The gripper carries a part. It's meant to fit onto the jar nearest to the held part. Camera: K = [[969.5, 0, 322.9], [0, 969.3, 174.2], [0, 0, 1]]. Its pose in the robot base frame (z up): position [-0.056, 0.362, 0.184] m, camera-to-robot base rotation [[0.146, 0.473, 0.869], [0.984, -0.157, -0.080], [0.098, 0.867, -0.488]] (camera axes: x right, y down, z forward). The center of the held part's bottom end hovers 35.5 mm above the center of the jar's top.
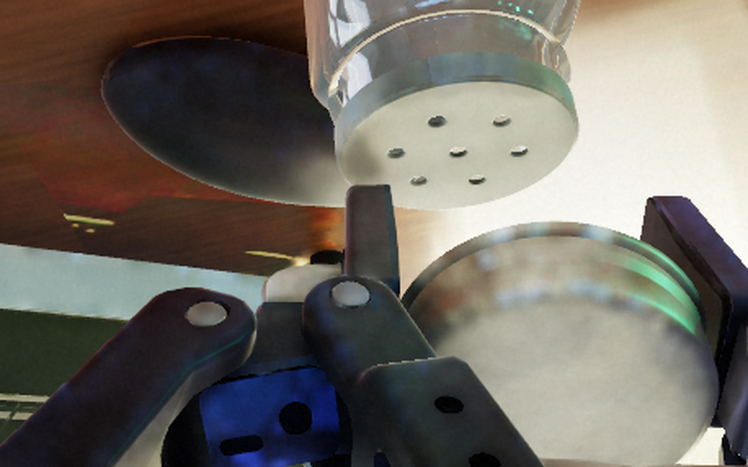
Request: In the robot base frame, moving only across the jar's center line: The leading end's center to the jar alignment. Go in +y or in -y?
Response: -y
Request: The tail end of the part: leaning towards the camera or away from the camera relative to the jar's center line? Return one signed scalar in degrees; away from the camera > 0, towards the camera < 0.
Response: -25
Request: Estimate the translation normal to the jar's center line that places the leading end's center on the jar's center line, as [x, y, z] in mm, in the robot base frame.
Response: [3.3, -7.2, 0.0]
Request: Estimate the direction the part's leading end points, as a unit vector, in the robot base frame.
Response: [0.41, 0.05, -0.91]
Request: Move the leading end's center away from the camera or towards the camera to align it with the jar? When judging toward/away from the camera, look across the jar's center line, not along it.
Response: away
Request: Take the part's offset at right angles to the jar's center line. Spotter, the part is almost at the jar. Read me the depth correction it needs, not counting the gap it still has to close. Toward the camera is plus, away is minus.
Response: -2.7 mm
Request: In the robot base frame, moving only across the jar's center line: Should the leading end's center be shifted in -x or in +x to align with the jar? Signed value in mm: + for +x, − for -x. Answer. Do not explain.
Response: 3.3
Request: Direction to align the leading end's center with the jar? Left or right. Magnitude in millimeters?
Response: left, 7.4 mm
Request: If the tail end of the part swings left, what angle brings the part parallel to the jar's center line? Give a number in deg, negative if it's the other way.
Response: -1
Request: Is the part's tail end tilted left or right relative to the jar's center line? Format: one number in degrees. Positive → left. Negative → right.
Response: 1
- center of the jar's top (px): (457, 154)
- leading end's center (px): (546, 344)
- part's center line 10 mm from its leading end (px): (557, 398)
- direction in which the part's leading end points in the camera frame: [0.02, -0.60, 0.80]
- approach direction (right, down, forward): [-0.10, -0.87, 0.49]
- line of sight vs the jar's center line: 61°
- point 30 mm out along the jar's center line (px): (489, 323)
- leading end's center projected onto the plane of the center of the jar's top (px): (500, 137)
